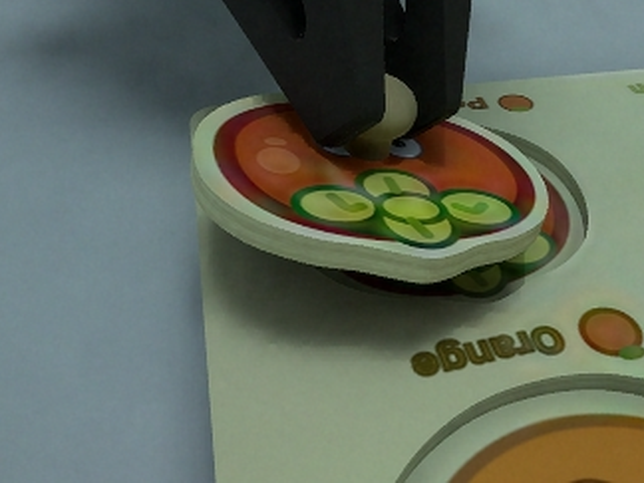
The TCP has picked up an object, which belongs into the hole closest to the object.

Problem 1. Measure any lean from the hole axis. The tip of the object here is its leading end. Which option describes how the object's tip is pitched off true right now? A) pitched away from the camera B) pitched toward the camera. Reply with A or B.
B
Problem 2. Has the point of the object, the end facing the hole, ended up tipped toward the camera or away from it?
Toward the camera
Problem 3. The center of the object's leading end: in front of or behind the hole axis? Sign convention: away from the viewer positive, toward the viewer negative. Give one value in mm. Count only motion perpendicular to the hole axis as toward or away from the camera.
-14.4
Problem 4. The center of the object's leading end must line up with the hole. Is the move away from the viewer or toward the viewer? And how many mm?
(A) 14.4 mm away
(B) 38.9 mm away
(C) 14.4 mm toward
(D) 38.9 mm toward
A
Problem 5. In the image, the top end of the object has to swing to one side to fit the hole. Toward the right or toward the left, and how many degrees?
Toward the left, 8°
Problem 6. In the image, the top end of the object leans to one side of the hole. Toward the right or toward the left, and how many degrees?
Toward the right, 8°
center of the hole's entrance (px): [438, 196]
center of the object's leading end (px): [376, 180]
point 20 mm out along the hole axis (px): [451, 103]
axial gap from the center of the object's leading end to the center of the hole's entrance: 13.9 mm
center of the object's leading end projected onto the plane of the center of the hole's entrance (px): [371, 247]
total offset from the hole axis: 17.7 mm
